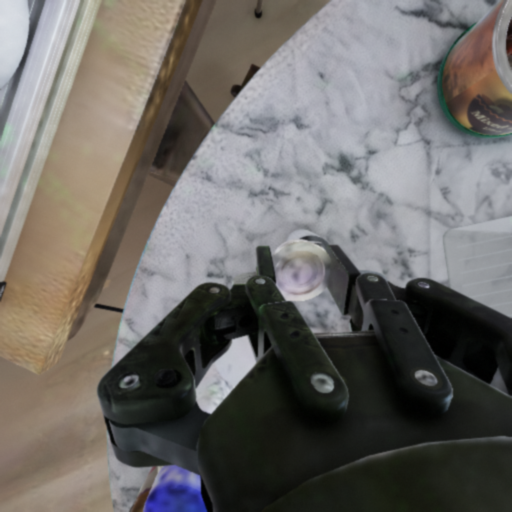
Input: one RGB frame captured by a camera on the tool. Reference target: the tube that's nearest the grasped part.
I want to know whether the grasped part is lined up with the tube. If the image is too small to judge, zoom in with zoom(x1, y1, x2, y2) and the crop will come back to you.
zoom(230, 200, 350, 320)
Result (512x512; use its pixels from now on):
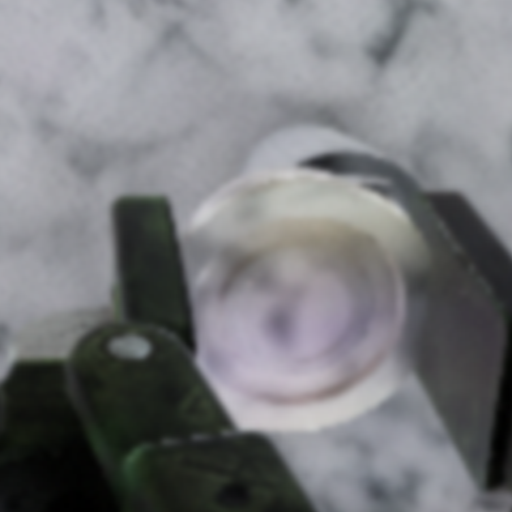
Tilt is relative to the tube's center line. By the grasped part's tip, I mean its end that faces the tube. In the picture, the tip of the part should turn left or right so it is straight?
right
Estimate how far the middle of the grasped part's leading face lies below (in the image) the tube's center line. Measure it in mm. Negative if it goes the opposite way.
-0.8
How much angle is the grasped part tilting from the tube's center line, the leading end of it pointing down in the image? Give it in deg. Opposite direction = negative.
-19
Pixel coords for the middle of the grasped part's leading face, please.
(282, 265)
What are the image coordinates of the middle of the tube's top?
(354, 262)
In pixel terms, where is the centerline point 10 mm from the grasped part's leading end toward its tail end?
(294, 303)
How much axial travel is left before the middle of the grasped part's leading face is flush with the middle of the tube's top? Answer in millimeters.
Unclear from nearly end-on: about 2 to 21 mm. A look from the side would help.
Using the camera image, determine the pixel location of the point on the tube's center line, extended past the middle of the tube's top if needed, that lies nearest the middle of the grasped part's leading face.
(362, 272)
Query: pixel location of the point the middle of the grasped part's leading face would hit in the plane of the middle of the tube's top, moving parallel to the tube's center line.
(278, 255)
